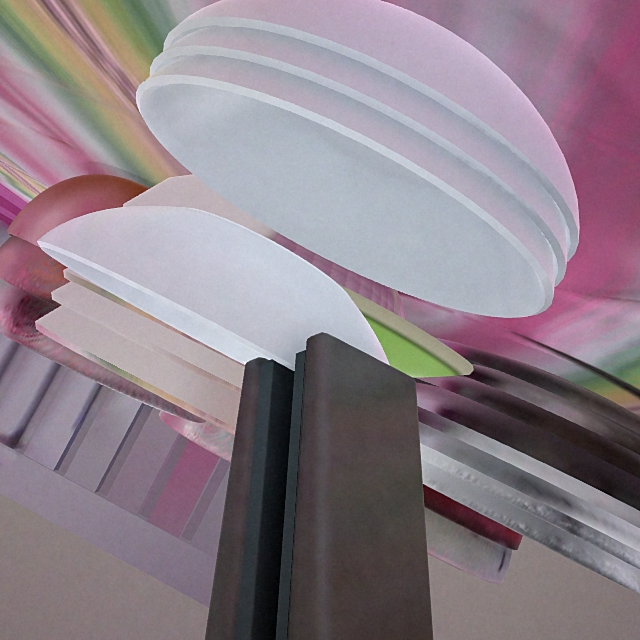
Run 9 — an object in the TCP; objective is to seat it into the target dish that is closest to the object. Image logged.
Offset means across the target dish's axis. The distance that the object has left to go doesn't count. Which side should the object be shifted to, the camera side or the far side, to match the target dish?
The camera side, 22.5 mm.

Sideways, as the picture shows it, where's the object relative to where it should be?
Too far left
